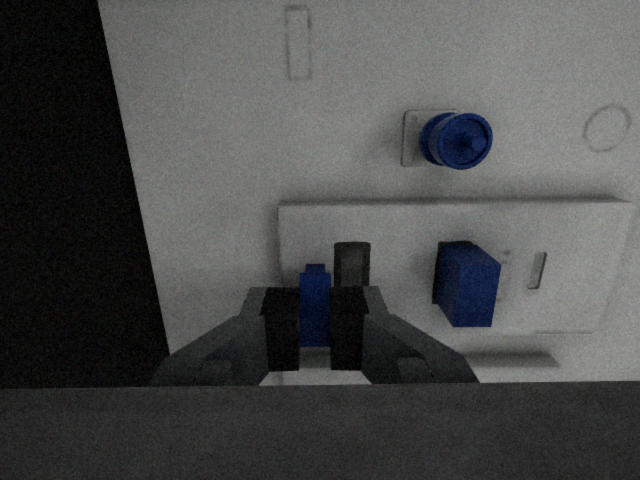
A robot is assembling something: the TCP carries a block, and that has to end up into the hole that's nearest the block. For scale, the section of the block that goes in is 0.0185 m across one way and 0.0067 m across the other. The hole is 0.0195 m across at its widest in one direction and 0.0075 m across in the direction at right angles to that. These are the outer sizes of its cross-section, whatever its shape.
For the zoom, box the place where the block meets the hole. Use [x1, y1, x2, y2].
[230, 210, 390, 370]
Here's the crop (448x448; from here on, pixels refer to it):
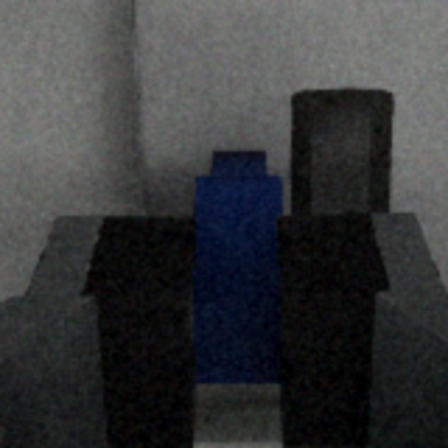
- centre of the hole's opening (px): (340, 181)
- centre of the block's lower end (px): (239, 216)
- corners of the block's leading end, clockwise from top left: (212, 150), (266, 150), (264, 279), (213, 279)
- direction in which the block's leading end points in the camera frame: [-0.01, -0.35, 0.94]
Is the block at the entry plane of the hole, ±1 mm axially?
yes
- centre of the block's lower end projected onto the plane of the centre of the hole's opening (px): (239, 214)
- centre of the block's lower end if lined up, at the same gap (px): (341, 182)
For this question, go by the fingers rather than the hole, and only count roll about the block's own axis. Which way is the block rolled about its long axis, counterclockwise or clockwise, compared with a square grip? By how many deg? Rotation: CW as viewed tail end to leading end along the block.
1° clockwise
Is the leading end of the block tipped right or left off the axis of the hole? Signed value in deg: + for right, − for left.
-1
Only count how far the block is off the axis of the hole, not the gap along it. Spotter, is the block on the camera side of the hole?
No
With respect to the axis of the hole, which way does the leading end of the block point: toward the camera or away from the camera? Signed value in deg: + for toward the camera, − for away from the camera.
+1
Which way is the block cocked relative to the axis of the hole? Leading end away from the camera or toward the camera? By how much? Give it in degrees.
1° toward
